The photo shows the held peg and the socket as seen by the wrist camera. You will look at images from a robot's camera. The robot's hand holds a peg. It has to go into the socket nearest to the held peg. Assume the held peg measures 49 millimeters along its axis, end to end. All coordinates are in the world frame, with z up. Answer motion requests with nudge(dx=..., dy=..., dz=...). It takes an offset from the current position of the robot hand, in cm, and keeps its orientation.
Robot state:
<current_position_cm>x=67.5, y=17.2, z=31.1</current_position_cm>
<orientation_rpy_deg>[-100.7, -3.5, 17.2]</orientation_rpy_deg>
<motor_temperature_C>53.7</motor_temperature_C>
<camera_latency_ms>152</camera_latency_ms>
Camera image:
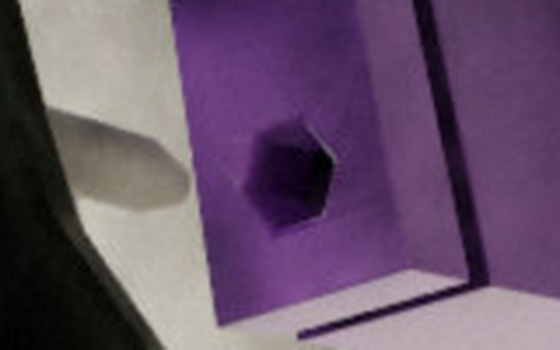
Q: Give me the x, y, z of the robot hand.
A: x=67.5, y=17.2, z=31.1
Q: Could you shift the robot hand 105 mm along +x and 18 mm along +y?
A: nudge(dx=10.5, dy=1.8, dz=0.0)
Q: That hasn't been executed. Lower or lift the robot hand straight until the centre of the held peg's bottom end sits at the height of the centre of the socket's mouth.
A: nudge(dx=0.0, dy=0.0, dz=-1.1)
